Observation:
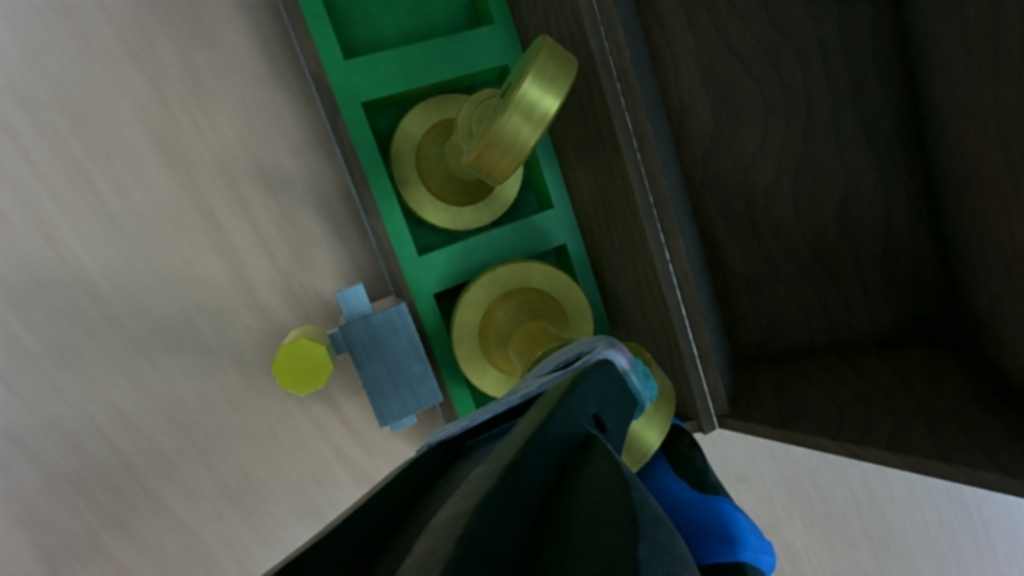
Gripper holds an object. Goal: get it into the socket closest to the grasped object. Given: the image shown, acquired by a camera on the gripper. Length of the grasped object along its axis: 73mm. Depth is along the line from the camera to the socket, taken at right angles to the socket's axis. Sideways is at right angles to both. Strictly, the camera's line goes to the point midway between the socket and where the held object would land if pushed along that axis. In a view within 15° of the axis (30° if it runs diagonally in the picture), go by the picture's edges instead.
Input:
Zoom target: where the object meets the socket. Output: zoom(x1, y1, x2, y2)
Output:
zoom(370, 110, 830, 570)
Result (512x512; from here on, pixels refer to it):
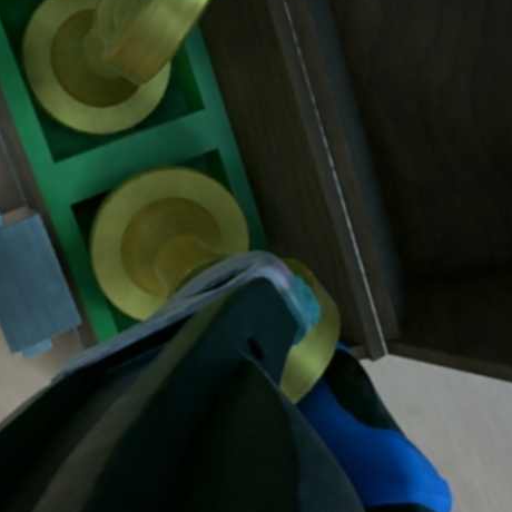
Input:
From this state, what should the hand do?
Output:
Tilt the object's tail end 8° toward the top of the picture and 4° away from the viewer, pivoting on its leading end. Shift the object 1 mm toward the bottom of the picture and 4 mm away from the viewer. Then slide it straight in.
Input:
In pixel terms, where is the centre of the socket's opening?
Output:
(173, 250)
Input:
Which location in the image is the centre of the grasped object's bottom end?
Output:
(167, 242)
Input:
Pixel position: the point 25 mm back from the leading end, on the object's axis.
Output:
(191, 271)
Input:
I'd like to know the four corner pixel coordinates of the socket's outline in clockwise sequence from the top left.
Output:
(68, 204), (218, 146), (264, 290), (126, 356)
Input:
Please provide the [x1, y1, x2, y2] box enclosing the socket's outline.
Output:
[68, 146, 264, 356]
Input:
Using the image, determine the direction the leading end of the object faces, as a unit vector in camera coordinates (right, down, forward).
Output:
[-0.18, -0.17, 0.97]
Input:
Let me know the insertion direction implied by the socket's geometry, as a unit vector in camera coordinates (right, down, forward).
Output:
[-0.31, -0.06, 0.95]
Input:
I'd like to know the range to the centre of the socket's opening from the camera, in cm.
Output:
14.9 cm
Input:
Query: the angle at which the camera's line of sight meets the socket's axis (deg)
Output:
21
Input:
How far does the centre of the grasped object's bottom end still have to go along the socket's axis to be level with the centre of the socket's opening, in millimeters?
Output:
6 mm
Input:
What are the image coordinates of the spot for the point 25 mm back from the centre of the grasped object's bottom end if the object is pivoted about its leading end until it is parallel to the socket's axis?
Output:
(205, 259)
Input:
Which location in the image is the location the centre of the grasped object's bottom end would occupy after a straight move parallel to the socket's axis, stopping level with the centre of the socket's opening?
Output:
(160, 239)
